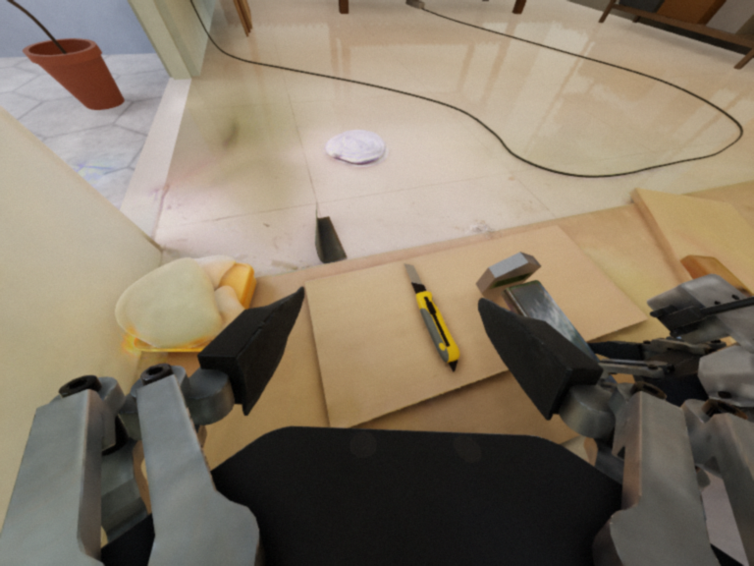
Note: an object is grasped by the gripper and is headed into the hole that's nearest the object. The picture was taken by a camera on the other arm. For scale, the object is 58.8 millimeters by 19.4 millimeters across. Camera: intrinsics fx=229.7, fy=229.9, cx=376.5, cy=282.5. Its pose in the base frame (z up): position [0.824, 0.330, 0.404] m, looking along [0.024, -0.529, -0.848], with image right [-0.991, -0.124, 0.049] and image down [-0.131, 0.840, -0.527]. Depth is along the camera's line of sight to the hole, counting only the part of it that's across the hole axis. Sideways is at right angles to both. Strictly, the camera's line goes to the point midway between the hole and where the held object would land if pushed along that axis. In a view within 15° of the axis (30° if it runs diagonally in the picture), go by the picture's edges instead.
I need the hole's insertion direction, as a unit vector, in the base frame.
[0.41, -0.91, 0.00]
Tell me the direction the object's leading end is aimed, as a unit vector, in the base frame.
[0.41, -0.91, 0.02]
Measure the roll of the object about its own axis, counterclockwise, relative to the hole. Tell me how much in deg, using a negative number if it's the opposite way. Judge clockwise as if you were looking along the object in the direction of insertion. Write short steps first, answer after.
Across its leading end, its midline runs from [502, 290] to [533, 282]
Matched to the hole, that would run from [502, 290] to [533, 281]
So it's rolled about 1° clockwise
=> -1
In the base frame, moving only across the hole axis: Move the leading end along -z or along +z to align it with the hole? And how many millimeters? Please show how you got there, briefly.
Move right ≈ -4.5 mm, along [-0.67, -0.30, 0.68]
Move to the far side ≈ 4.9 mm, along [-0.62, -0.28, -0.73]
z: -4.5 × 0.68 + 4.9 × -0.73 = -6.6 mm
=> 6.6 mm -z
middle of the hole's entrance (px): [510, 280]
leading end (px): [518, 286]
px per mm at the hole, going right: 0.7
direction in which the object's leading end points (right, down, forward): [-0.30, -0.83, 0.48]
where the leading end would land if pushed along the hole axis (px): [513, 278]
